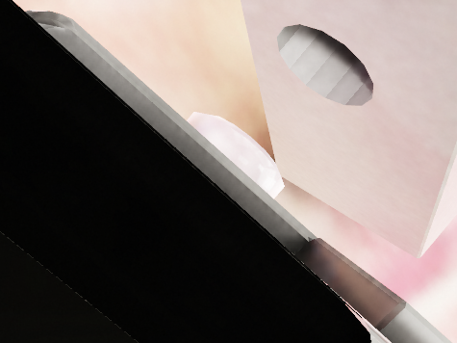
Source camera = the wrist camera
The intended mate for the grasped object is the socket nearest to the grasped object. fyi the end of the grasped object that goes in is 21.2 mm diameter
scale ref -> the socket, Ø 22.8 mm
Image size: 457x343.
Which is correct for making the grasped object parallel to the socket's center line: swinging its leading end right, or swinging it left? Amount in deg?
0.5° left
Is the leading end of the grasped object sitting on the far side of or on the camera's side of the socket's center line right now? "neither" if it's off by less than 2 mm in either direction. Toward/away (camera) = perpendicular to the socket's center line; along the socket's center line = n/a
Camera's side
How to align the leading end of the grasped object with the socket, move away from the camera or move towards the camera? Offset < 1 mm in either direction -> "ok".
Away
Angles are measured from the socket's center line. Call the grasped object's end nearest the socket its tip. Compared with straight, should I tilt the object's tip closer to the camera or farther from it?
Farther from the camera.
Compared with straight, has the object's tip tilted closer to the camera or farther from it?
Closer to the camera.
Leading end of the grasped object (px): (242, 144)
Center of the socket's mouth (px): (323, 66)
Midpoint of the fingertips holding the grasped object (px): (101, 292)
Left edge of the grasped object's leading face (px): (198, 107)
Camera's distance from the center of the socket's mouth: 13.8 cm
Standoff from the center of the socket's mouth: 26 mm
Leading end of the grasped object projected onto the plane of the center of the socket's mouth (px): (336, 32)
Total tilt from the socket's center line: 4.1°
